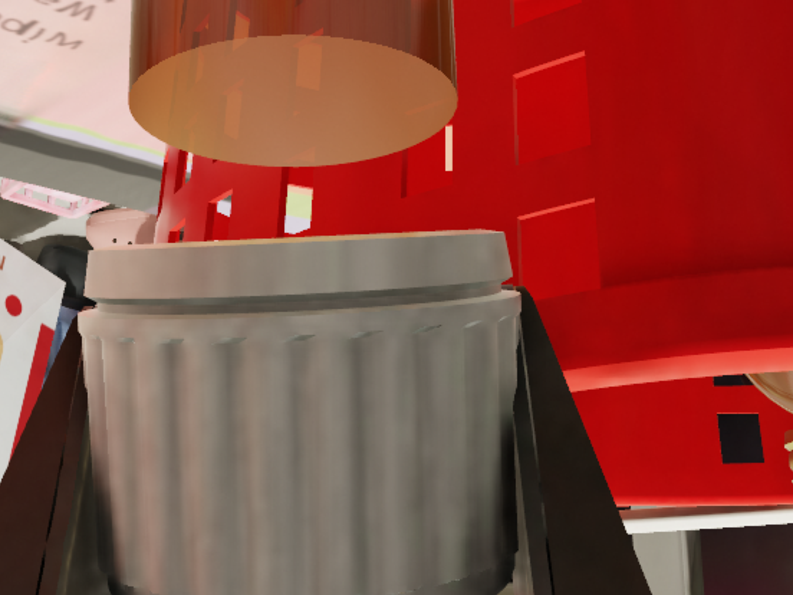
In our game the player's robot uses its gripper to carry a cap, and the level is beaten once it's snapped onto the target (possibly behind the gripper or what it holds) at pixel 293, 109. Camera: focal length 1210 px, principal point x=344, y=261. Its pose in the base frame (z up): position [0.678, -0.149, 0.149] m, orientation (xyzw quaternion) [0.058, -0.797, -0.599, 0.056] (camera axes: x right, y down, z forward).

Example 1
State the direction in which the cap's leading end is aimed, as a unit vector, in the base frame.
[0.07, -0.29, -0.95]
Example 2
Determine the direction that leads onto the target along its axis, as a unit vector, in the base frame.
[0.00, 0.00, -1.00]
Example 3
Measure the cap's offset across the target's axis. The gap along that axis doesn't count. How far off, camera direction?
4.0 mm too far from the camera.
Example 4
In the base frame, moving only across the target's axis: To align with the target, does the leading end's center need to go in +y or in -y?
-y
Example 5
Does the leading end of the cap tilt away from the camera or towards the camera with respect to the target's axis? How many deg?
Towards, 17°
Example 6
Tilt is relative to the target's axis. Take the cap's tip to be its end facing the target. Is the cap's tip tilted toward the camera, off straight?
Yes.
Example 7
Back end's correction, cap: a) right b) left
b
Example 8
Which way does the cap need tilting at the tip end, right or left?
Right
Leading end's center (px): x=297, y=237
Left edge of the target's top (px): x=127, y=110
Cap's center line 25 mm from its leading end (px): x=312, y=569
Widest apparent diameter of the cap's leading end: 419 px
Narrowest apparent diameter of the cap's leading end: 4 px
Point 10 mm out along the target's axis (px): x=295, y=239
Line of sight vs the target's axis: 67°
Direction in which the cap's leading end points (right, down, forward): [-0.04, -1.00, -0.02]
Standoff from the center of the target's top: 8.6 mm
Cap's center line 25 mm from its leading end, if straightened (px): x=301, y=583
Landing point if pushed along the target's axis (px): x=296, y=130
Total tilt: 17°
